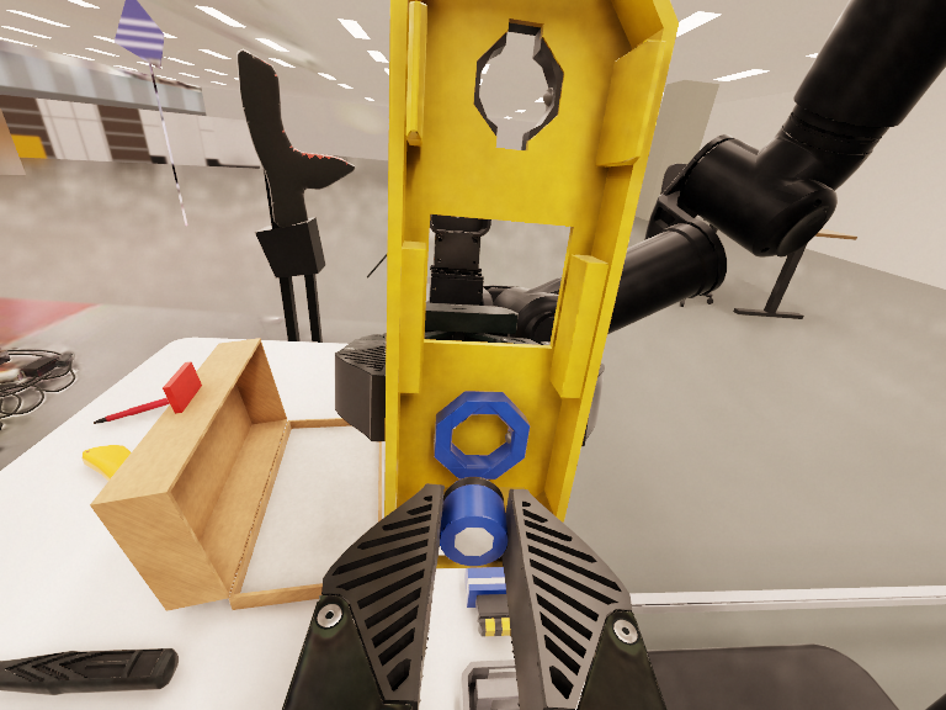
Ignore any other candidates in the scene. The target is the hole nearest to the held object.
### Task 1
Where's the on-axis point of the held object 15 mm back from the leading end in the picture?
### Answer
[473, 530]

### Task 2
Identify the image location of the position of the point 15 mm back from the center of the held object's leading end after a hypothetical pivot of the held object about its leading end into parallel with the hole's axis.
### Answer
[478, 530]

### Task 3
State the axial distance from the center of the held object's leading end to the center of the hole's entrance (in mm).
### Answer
15.7 mm

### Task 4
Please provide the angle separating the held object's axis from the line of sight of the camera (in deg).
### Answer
43 degrees

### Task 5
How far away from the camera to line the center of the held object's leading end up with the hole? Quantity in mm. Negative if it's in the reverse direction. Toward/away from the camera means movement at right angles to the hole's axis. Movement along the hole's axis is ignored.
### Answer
-11.5

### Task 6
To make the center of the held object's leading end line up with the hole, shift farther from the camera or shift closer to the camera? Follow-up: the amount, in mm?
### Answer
Closer, 11.5 mm

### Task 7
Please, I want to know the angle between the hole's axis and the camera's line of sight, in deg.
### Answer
36 degrees

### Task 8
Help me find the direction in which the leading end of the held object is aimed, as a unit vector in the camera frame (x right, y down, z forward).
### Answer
[-0.02, -0.39, 0.92]

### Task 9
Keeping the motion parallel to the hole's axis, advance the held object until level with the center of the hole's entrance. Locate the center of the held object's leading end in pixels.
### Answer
[468, 469]

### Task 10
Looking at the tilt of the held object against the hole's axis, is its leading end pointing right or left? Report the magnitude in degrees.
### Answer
Right, 6 degrees

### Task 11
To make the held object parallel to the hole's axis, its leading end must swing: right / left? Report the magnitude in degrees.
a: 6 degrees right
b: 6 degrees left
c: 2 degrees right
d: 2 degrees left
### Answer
b

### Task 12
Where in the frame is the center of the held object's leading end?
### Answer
[473, 497]
